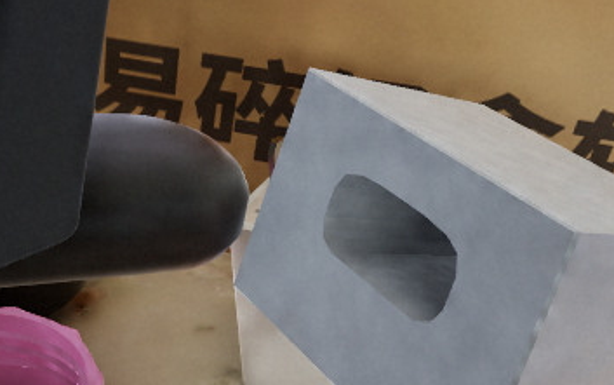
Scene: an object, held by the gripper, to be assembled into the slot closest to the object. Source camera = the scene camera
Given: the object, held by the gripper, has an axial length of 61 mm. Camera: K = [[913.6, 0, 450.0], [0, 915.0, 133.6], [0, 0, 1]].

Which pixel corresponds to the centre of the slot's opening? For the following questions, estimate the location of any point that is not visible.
(385, 242)
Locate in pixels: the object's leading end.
(230, 184)
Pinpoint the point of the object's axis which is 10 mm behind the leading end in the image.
(157, 186)
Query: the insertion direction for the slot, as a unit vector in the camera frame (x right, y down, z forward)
[0.67, 0.11, 0.73]
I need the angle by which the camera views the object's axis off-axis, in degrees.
64
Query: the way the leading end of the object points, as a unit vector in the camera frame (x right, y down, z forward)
[0.78, 0.00, 0.63]
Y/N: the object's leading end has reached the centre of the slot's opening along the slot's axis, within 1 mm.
No
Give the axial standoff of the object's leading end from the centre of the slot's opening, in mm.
29.6
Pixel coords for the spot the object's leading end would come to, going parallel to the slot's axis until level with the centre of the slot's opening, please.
(390, 198)
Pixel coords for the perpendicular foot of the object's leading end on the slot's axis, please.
(224, 236)
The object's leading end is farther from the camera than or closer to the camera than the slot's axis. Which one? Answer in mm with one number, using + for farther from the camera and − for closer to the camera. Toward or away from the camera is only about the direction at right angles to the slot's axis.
-0.3
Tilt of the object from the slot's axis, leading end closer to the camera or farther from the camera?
Closer
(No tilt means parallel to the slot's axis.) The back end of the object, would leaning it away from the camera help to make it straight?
No
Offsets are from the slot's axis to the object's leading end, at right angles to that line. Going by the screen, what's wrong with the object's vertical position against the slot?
It's high
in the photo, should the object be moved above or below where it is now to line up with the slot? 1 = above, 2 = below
2
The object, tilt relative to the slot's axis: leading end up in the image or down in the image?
Up
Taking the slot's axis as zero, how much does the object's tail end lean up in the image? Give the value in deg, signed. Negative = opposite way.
-6
